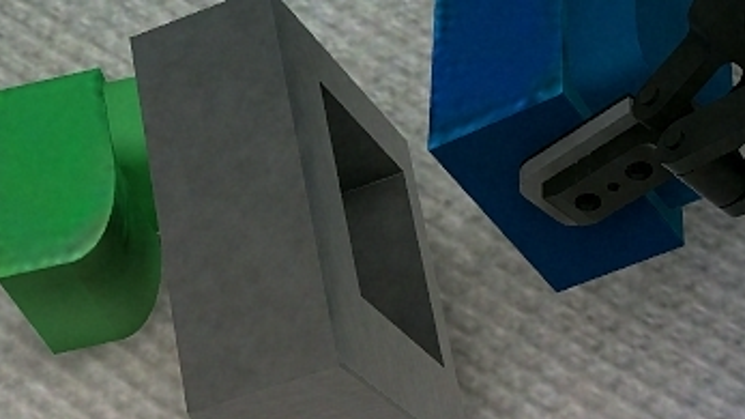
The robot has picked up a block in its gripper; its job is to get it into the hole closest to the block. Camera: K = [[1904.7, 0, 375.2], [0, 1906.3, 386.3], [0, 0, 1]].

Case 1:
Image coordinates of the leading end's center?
[496, 136]
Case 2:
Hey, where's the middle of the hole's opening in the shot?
[383, 228]
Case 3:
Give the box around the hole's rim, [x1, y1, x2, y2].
[318, 79, 444, 368]
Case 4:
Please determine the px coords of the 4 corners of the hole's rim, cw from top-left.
[318, 79], [403, 171], [444, 368], [360, 295]
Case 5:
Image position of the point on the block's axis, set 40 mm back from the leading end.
[630, 80]
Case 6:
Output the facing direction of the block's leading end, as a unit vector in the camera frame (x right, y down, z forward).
[-0.83, 0.30, 0.47]
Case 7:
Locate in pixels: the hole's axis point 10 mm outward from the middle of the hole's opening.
[416, 217]
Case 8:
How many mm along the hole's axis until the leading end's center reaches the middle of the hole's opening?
41.6 mm
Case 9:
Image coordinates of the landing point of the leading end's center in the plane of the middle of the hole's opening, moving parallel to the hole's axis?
[352, 186]
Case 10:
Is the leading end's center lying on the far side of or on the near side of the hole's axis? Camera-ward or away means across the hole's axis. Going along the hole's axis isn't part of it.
near side
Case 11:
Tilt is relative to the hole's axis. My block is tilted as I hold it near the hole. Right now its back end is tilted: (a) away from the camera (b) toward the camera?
b
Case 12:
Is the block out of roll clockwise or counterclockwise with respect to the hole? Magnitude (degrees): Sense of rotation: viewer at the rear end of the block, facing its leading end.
clockwise, 20°
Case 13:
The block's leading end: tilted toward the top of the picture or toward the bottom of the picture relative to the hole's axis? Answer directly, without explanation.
down
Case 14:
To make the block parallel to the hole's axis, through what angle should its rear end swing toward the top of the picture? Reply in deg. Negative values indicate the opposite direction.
-3
